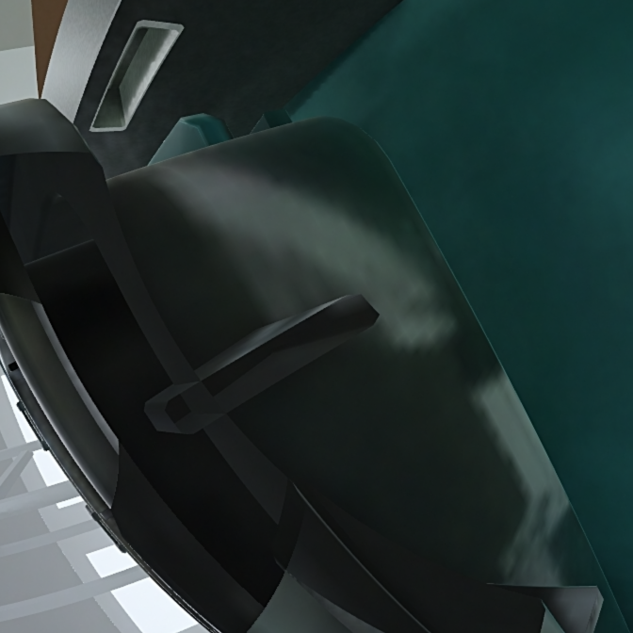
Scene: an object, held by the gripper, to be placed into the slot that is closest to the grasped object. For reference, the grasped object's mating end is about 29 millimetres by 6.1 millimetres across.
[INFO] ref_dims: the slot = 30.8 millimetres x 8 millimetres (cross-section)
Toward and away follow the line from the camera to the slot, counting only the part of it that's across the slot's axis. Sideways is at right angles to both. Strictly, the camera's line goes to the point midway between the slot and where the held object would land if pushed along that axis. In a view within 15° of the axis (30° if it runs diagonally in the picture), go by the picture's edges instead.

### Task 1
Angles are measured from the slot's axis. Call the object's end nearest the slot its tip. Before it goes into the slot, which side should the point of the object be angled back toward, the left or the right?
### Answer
It should be angled back toward the right.
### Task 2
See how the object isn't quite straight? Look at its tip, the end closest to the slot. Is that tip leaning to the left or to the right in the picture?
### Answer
Left
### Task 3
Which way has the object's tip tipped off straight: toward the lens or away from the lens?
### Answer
Toward the lens, by 6°.
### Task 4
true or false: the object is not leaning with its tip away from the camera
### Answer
true
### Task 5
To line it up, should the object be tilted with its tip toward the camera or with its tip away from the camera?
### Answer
Tilt it 6° with its tip away from the camera.
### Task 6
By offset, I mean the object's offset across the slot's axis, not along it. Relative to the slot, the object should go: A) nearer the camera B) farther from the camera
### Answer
A
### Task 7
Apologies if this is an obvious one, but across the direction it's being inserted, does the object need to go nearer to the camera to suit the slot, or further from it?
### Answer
nearer
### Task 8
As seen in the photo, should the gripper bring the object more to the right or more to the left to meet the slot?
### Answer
It should bring it more to the left.
